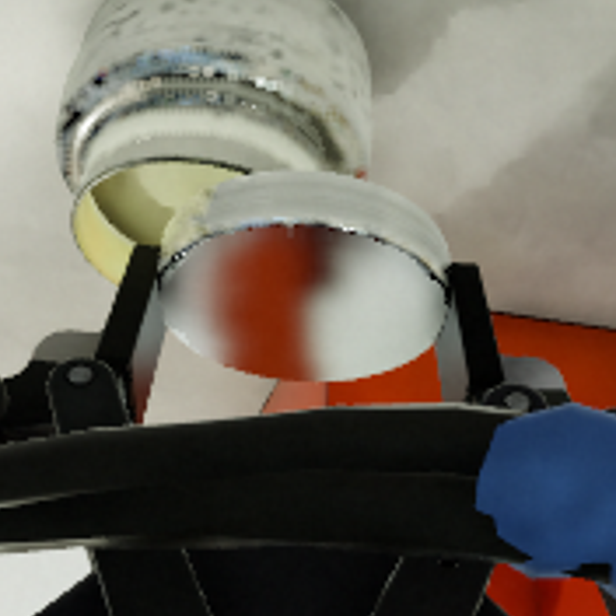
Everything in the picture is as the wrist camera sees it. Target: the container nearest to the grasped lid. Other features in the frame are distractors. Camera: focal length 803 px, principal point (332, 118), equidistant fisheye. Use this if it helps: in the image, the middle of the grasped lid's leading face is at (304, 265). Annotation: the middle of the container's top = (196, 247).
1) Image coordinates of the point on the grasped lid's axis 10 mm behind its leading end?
(302, 303)
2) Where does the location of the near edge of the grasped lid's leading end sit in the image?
(323, 169)
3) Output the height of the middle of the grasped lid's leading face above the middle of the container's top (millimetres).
4.9 mm
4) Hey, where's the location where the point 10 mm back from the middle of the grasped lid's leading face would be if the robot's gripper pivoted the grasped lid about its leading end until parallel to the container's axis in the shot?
(303, 303)
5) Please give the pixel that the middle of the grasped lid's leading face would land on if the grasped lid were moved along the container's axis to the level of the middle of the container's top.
(305, 247)
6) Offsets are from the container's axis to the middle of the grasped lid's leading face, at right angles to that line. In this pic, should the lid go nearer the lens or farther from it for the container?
Farther
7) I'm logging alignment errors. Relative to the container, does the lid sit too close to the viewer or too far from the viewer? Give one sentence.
It sits too close to the viewer.
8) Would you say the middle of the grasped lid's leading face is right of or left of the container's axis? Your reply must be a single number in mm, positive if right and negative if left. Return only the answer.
24.5
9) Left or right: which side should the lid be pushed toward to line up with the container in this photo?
left
